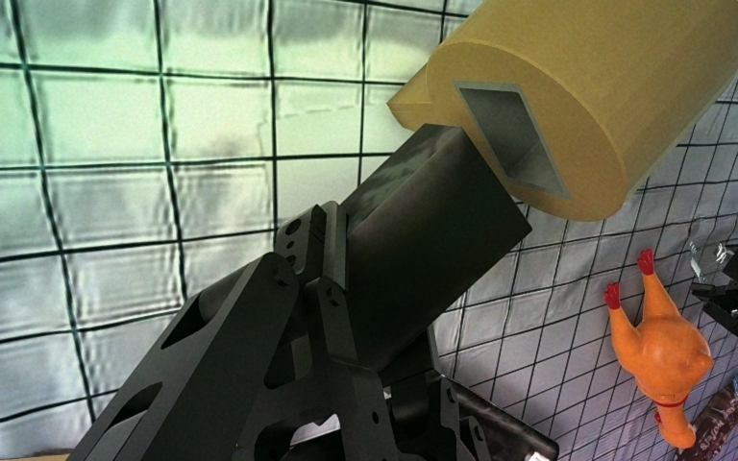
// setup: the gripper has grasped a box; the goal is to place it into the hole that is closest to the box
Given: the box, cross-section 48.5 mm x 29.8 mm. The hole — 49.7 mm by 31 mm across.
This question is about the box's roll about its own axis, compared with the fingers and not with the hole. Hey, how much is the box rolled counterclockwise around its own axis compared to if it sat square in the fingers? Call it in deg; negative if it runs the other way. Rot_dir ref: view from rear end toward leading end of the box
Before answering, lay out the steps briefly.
Across its leading end, its midline runs from [442, 122] to [512, 219]
Square in the fingers, that would run from [448, 124] to [505, 215]
So it's rolled about 11° counterclockwise
Final answer: 11
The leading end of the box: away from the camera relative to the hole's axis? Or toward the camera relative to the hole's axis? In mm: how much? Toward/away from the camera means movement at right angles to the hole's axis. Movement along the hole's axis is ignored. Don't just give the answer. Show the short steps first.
Leading end at [479, 173], hole at [511, 140]
Gap along the axis ≈ 21.2 mm
Pushed straight in, it lands at [517, 133]
Its miss has a component of 8.9 px toward the camera
Scale that way ≈ 1.29 px/mm
Offset = 8.9 / 1.29 = 6.9 mm
Final answer: 6.9 mm toward
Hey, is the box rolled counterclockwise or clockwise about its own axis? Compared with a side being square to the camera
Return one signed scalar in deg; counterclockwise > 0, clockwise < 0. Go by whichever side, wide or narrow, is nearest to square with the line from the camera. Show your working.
Across its leading end, its midline runs from [442, 122] to [512, 219]
Square to the camera, that would run from [433, 127] to [526, 221]
So it's rolled about 28° clockwise
Final answer: -28
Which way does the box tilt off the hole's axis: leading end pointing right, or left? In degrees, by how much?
3° right
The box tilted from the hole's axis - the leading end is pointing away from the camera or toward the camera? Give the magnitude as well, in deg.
5° toward
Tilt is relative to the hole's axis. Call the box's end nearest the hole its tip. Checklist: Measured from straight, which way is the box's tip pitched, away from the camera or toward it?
The tip is pitched 5° toward the camera.
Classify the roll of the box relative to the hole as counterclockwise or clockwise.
counterclockwise
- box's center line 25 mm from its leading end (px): [429, 220]
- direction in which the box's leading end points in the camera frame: [0.73, -0.68, 0.01]
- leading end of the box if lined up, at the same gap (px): [475, 179]
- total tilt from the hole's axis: 6°
